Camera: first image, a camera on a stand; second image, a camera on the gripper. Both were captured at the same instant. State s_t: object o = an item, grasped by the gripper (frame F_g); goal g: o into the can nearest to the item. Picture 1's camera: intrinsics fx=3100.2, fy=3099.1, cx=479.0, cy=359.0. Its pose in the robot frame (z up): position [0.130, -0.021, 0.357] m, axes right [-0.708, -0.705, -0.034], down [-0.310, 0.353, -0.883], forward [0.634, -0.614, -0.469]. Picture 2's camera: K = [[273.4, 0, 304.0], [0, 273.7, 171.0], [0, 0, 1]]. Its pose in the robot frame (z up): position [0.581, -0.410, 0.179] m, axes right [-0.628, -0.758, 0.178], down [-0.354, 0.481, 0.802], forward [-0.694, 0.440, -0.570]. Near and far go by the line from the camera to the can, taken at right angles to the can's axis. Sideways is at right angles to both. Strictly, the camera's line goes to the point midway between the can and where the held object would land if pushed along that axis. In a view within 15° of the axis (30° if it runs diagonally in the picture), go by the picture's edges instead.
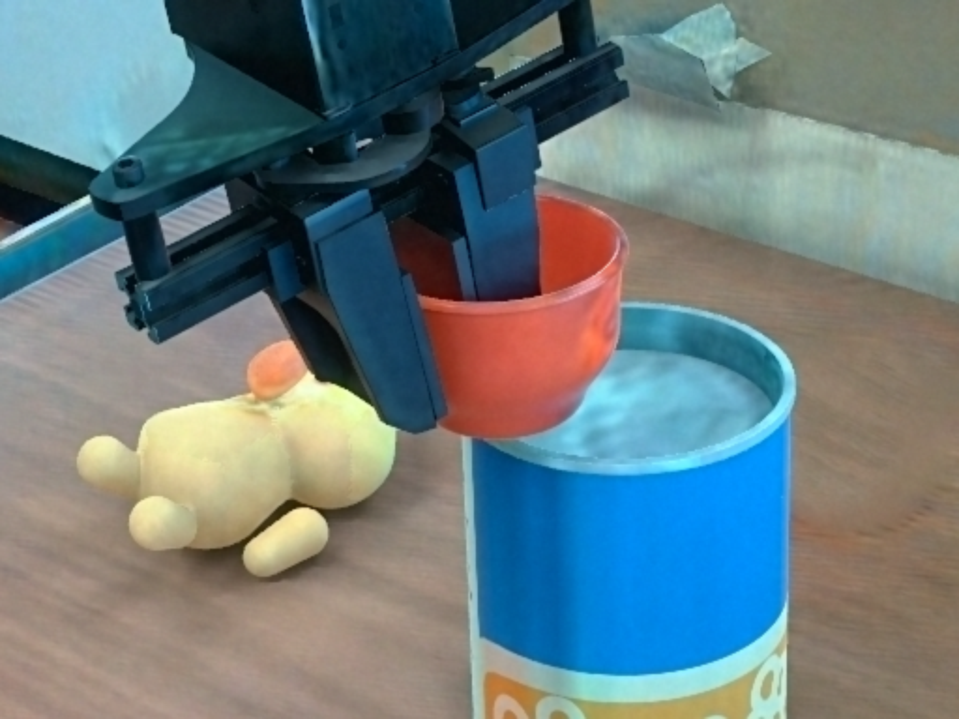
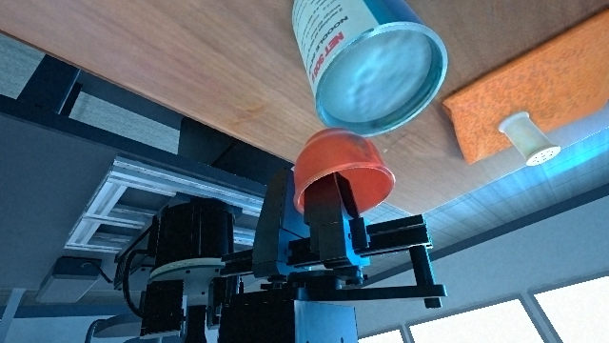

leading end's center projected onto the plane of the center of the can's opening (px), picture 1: [504, 450]
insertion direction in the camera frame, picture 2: [-0.18, -0.80, 0.57]
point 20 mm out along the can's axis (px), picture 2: [395, 120]
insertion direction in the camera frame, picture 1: [0.03, 0.88, 0.47]
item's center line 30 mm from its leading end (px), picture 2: [343, 193]
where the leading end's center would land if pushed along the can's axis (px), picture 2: [326, 132]
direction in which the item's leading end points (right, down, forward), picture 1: [0.06, 0.89, 0.46]
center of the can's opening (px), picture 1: [624, 378]
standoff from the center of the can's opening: 9.0 mm
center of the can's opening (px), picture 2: [380, 92]
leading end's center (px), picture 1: [503, 406]
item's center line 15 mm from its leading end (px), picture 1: [498, 332]
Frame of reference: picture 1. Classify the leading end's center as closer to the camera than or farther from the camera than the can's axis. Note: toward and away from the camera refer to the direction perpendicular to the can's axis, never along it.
closer
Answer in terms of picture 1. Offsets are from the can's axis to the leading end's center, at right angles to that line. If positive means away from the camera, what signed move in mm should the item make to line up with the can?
+26.2 mm
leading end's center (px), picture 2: [330, 145]
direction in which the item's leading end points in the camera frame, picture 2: [-0.16, -0.80, 0.58]
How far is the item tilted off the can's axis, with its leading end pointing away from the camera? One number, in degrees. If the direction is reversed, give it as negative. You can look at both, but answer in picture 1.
-1
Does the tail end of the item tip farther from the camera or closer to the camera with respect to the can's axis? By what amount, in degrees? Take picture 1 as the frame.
farther, 1°
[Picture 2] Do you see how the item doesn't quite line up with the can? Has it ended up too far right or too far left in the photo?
It's ended up too far left.
